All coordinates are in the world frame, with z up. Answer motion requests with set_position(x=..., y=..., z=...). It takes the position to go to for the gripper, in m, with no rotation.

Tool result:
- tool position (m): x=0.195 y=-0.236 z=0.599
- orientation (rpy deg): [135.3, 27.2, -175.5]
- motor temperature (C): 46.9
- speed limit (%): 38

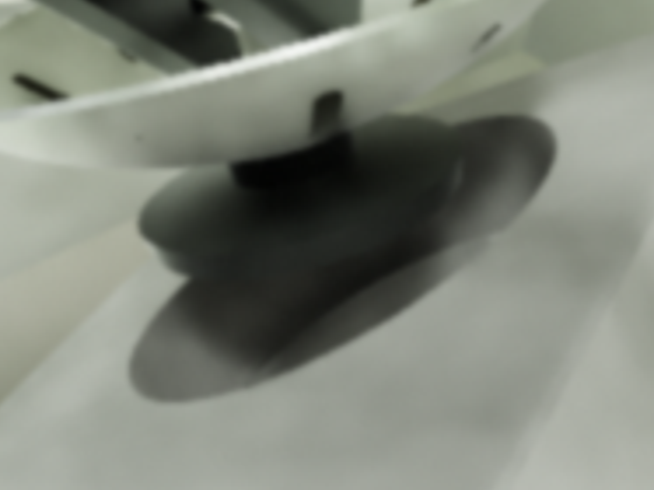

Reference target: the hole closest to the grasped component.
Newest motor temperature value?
46.9 C

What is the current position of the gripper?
x=0.195 y=-0.236 z=0.599

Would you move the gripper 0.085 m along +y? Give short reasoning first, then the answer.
Now at x=0.195 y=-0.236 z=0.599
Move by x=0.000 y=0.085 z=0.000
x: 0.195 + 0.000 = 0.195
y: -0.236 + 0.085 = -0.151
z: 0.599 + 0.000 = 0.599
=> set_position(x=0.195, y=-0.151, z=0.599)
